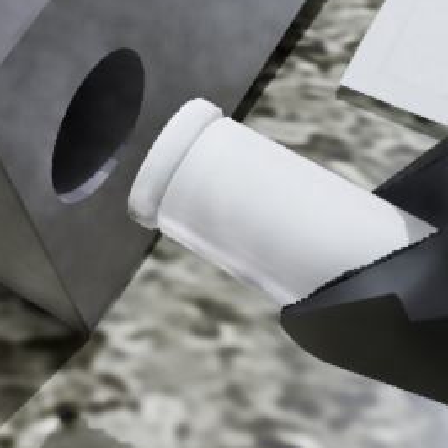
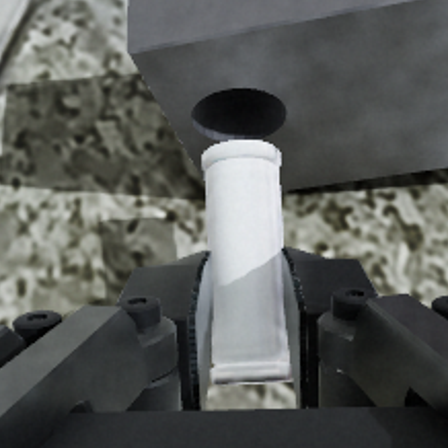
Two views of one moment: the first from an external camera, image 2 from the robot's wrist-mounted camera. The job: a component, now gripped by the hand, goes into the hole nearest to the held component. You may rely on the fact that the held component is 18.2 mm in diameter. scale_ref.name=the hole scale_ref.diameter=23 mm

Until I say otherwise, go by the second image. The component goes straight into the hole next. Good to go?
No. Tilt the component's rear end 10 degrees to the near side, pivoting on its leading end. Then guide it straight in.
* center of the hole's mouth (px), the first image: (100, 126)
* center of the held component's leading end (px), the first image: (163, 156)
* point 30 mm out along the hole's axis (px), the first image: (311, 220)
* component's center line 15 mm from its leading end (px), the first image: (267, 216)
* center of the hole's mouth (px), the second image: (238, 117)
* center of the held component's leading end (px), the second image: (240, 153)
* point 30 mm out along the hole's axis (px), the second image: (244, 230)
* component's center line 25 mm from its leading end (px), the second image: (246, 257)
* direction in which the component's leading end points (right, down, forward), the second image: [-0.05, -0.97, 0.23]
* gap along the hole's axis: 9.8 mm
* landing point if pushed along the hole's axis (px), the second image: (238, 117)
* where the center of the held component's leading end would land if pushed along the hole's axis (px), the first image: (100, 128)
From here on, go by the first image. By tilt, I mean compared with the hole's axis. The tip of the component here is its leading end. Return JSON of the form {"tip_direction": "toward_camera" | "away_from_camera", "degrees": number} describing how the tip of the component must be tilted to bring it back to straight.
{"tip_direction": "away_from_camera", "degrees": 8}
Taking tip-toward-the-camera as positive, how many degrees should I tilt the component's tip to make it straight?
-8 degrees
